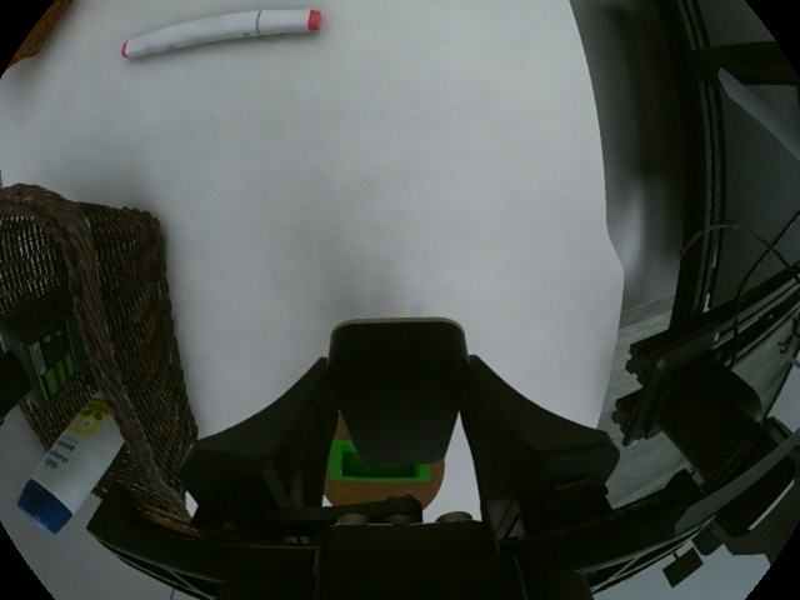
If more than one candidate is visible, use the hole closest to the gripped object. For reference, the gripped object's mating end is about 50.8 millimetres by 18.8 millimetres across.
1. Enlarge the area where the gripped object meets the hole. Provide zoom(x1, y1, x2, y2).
zoom(270, 290, 500, 520)
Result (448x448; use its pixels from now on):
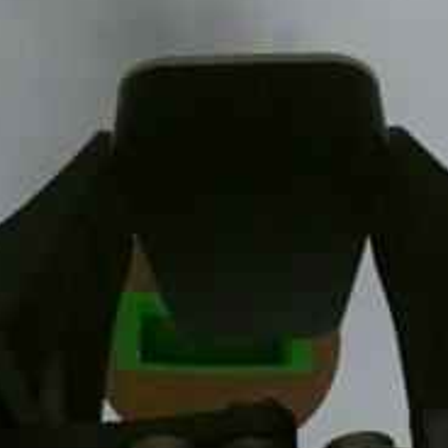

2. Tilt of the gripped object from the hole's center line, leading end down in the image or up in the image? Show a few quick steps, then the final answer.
Leading end at x=257, y=316
50 mm back along its center line: x=254, y=248
If it were straight, that would be at x=281, y=264
The difference has a component of 16.5 px up in the image
At about 3.72 px/mm, that's 16.5 / 3.72 = 4.4 mm
Its tail end leans asin(4.4 / 50) = 5° that way, so its leading end points down in the image
Answer: Down

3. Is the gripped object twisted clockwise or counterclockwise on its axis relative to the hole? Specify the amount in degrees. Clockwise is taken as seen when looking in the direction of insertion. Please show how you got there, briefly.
Across its leading end, its midline runs from x=195, y=316 to x=318, y=313
Matched to the hole, that would run from x=195, y=317 to x=318, y=312
So it's rolled about 1° clockwise
Answer: 1° clockwise
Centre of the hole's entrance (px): x=215, y=334
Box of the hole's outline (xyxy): [135, 300, 294, 364]
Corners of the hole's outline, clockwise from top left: x=138, y=300, x=290, y=303, x=294, y=364, x=135, y=362
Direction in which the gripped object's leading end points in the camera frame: [0.02, 0.74, 0.67]

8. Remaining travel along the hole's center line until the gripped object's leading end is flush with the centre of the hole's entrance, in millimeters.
Can't tell exactly when looking along the axis: probably 13 to 37 mm. A look from the side would settle it.
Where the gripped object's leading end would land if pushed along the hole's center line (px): x=247, y=335
